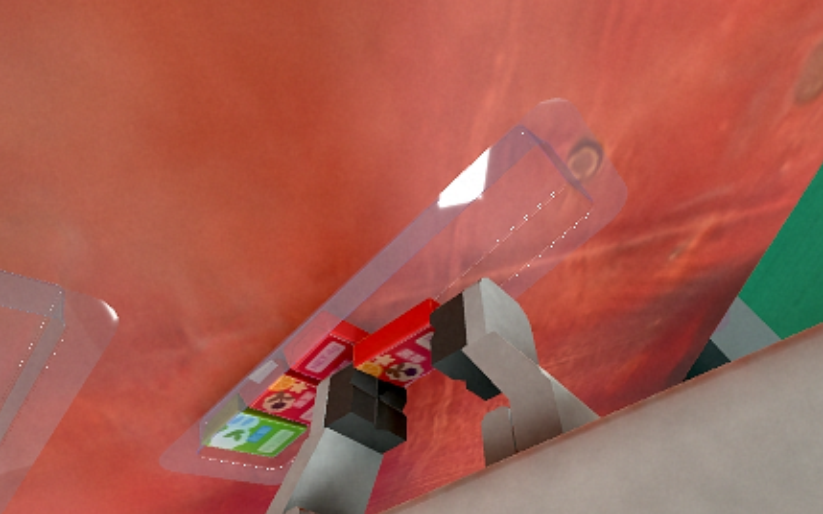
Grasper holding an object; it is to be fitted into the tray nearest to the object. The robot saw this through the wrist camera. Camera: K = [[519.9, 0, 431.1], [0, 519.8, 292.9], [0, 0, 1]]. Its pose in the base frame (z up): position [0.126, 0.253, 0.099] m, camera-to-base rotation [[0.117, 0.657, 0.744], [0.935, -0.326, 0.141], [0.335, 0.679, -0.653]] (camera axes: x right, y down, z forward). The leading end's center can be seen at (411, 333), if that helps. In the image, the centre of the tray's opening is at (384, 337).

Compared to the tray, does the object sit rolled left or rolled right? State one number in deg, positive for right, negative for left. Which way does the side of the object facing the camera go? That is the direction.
-2

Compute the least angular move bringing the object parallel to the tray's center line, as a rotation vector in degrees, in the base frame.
[-12, -4, 0]

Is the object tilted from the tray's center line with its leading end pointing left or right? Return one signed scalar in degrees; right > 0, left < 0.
12

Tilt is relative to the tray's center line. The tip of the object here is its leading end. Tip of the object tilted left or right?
Right

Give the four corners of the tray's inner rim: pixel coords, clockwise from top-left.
(193, 456), (544, 137), (597, 206), (279, 470)

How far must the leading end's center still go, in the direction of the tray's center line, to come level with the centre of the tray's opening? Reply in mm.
6.2 mm

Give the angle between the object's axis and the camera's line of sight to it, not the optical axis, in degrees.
56°

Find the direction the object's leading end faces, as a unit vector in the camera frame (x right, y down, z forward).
[-0.14, -0.78, 0.61]

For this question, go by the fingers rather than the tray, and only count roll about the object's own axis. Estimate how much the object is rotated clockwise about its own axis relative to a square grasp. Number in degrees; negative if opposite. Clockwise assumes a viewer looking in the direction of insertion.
1

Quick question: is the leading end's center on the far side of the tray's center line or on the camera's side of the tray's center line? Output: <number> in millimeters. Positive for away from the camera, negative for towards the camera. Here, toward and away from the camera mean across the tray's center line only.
-5.5

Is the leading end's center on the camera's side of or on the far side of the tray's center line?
Camera's side

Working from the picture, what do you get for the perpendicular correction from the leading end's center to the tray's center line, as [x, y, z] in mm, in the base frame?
[5.9, -6.3, 0.0]

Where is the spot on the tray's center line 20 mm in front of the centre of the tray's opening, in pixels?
(408, 400)

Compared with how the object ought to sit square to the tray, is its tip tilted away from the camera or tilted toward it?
Toward it

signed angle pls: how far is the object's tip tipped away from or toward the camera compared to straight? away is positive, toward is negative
-4°

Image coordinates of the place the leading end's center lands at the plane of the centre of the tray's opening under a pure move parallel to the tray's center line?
(404, 315)

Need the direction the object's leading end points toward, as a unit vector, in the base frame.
[-0.07, 0.21, -0.98]

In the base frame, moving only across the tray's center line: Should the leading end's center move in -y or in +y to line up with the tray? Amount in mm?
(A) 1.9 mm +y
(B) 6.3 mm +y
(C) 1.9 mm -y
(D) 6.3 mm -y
D

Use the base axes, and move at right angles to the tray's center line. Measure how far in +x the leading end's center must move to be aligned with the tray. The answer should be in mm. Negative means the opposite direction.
5.9

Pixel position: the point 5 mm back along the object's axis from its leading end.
(414, 350)

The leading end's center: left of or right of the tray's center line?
Right

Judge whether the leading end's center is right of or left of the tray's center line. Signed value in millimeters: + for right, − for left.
6.7
